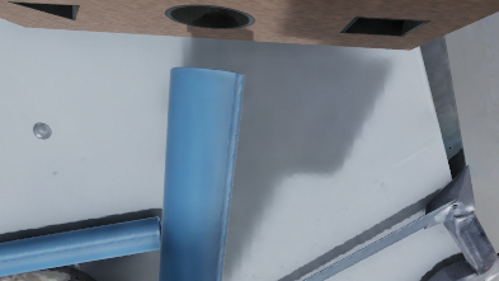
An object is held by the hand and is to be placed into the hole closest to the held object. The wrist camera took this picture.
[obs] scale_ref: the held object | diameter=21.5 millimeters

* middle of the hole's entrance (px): (210, 18)
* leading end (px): (207, 72)
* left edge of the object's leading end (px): (170, 68)
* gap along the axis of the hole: 0.0144 m
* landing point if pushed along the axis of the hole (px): (212, 15)
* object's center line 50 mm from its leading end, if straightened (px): (195, 237)

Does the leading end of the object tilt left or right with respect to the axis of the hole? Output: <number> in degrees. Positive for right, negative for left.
+1

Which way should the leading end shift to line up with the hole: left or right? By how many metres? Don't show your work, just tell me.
left, 0.0005 m

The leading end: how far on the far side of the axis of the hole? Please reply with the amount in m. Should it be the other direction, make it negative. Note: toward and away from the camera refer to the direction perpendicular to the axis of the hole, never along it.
-0.0031

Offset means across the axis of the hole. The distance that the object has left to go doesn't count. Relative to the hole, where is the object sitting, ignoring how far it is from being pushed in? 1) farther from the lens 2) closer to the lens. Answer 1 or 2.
2
